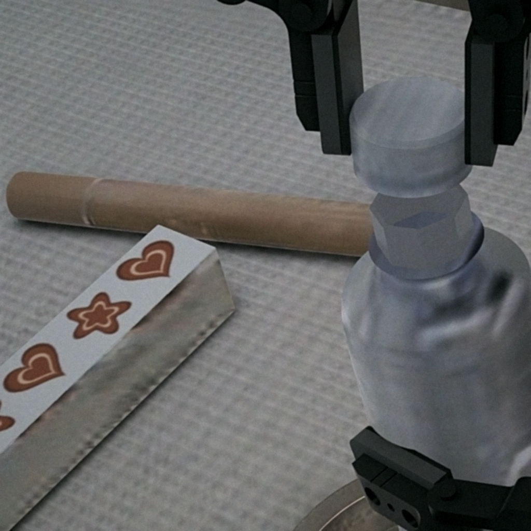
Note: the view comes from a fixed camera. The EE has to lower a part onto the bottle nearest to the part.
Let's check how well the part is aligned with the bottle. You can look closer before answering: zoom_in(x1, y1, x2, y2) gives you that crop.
zoom_in(330, 90, 520, 280)
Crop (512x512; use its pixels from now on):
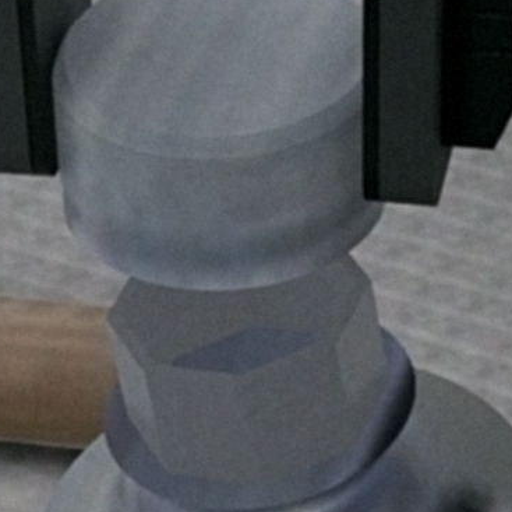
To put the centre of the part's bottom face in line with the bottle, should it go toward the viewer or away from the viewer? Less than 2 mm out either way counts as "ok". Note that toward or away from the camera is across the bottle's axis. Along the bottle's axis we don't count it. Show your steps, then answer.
Leading end at (224, 192), bottle at (237, 298)
Gap along the axis ≈ 11.2 mm
Pushed straight on, it lands at (242, 282)
Its miss has a component of 15.7 px away from the viewer
Scale that way ≈ 6.39 px/mm
Offset = 15.7 / 6.39 = 2.5 mm
Answer: Toward
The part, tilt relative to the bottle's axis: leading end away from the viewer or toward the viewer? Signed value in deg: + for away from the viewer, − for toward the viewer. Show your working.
If it were straight, the part would be seen about 53° from end-on
It's seen about 54° from end-on
Its back end leans 54 - 53 = 1° away from the viewer, so its leading end points toward the viewer
Answer: -1
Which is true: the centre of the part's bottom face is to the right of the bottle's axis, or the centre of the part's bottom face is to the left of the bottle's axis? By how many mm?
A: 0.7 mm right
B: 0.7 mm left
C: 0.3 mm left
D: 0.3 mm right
A
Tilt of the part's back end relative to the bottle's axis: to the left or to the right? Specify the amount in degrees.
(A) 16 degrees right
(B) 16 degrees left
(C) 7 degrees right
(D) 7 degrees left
C
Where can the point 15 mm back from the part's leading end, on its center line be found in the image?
(218, 62)
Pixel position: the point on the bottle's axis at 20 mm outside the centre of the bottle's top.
(205, 136)
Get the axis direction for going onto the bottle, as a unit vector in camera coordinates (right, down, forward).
[0.22, 0.74, 0.64]
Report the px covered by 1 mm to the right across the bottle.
10.3
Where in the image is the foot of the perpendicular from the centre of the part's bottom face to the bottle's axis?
(219, 209)
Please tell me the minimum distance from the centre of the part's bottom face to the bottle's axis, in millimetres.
2.6 mm
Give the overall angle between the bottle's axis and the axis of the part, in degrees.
7 degrees
